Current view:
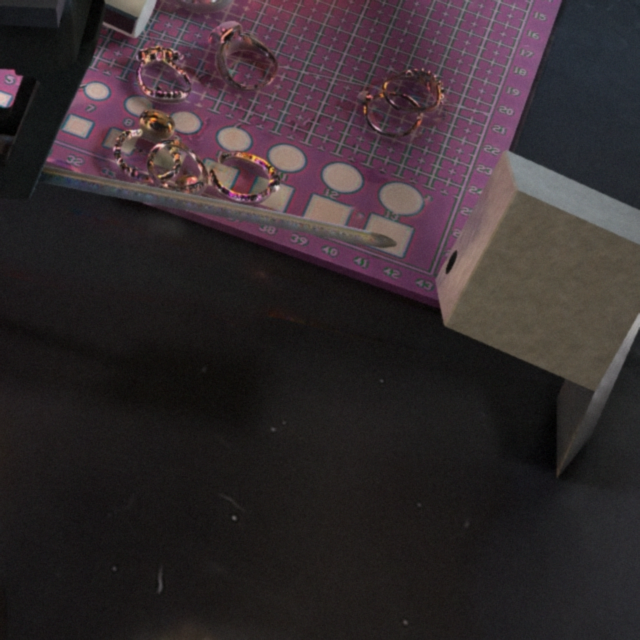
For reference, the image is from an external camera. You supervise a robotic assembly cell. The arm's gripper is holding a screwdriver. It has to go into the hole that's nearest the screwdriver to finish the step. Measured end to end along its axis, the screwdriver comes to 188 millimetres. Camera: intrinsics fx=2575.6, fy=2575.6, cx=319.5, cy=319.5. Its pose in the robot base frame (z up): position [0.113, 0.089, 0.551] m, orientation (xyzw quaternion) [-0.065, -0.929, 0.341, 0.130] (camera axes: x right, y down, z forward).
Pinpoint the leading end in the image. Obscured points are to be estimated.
(396, 244)
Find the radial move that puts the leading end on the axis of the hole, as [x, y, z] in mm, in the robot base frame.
[-0.7, -1.0, 1.1]
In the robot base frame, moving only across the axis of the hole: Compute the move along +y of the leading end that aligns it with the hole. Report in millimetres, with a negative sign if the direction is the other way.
-1
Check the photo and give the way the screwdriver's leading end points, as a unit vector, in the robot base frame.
[-0.91, 0.41, 0.10]
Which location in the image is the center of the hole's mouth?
(451, 262)
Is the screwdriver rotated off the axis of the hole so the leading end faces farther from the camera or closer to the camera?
Closer
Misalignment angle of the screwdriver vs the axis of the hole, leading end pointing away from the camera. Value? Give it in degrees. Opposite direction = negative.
-15
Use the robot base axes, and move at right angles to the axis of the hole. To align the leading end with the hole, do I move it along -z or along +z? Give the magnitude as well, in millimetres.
+z, 1 mm
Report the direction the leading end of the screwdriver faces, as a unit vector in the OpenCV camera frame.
[0.97, 0.22, -0.07]
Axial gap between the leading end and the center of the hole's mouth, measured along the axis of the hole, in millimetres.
16 mm
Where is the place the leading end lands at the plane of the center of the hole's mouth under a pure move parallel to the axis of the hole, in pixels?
(449, 267)
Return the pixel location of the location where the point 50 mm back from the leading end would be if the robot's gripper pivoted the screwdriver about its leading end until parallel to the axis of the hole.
(232, 171)
